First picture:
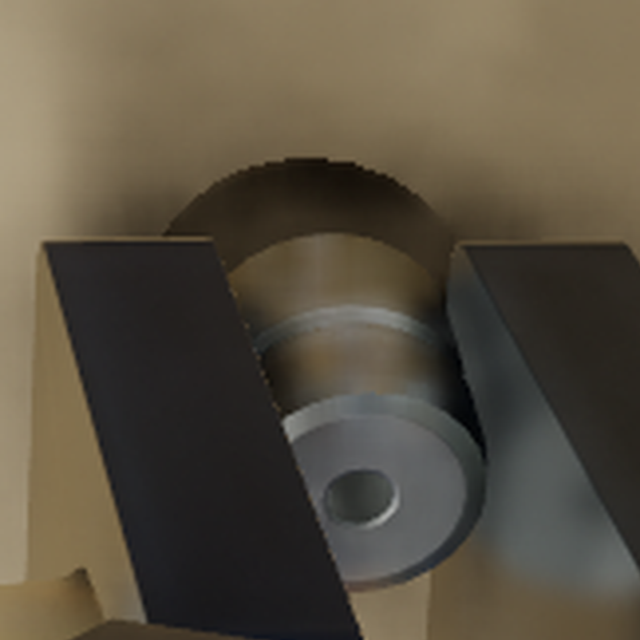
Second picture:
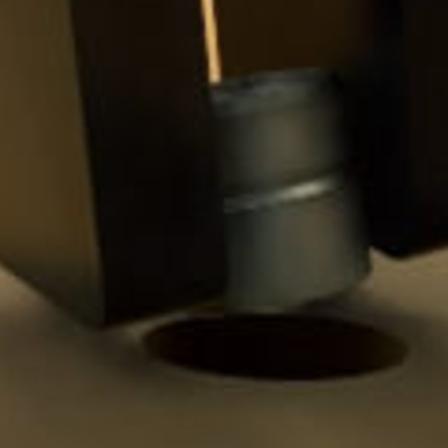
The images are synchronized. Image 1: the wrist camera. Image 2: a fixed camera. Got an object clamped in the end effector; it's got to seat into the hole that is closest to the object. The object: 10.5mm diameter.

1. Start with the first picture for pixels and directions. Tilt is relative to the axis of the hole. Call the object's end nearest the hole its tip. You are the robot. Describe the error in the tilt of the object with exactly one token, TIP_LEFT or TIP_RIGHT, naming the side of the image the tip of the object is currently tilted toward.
TIP_LEFT
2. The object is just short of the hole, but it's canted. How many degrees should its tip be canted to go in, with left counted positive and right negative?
-7.7°
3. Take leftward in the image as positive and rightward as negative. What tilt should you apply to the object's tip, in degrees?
-7.7°
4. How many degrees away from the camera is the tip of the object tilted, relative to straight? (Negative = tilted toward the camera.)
-10.3°
